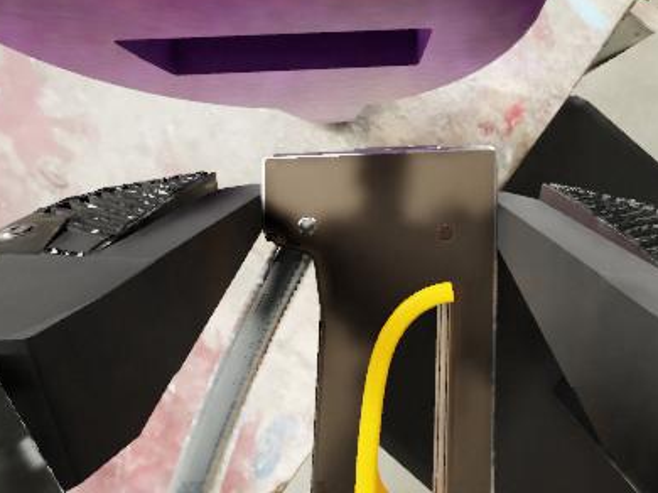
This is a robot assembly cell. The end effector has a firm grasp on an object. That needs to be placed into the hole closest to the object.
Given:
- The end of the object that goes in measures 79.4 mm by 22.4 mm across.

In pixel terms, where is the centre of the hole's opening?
(287,54)

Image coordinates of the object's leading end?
(379,149)

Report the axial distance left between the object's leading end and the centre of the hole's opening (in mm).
27

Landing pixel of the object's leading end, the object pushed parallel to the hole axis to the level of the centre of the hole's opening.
(375,74)

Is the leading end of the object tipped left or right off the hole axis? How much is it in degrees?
1.0 degrees right

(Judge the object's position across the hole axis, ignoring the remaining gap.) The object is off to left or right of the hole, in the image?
Right

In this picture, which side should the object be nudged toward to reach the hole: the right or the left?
It should be nudged toward the left.

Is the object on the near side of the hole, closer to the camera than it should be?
No

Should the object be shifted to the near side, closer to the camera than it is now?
Yes
